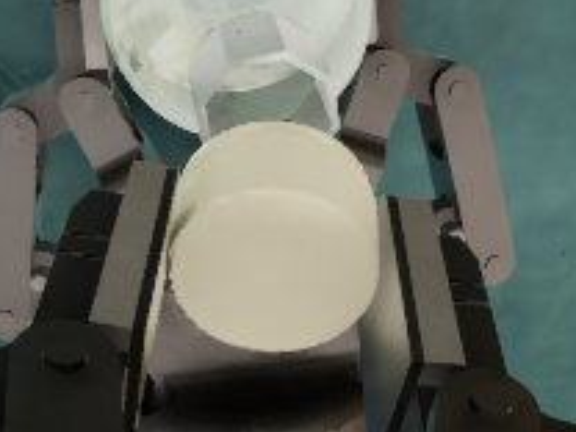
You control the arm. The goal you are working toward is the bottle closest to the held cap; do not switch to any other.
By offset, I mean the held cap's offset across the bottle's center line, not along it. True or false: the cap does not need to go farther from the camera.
True
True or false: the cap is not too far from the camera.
False
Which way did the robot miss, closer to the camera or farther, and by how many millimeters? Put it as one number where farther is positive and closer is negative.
+3.5 mm
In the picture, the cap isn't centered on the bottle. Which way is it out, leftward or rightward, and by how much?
Leftward, 2.6 mm
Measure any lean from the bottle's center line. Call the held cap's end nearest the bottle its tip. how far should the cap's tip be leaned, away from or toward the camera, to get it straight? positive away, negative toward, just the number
-3°
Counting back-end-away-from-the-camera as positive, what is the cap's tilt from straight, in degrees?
-3 degrees
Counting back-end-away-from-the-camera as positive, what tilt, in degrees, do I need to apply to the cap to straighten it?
3 degrees
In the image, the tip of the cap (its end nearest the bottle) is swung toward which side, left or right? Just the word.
right
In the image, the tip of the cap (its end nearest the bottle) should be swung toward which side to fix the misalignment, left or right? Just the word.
left
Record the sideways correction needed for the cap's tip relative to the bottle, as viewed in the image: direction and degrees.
Left, 9°
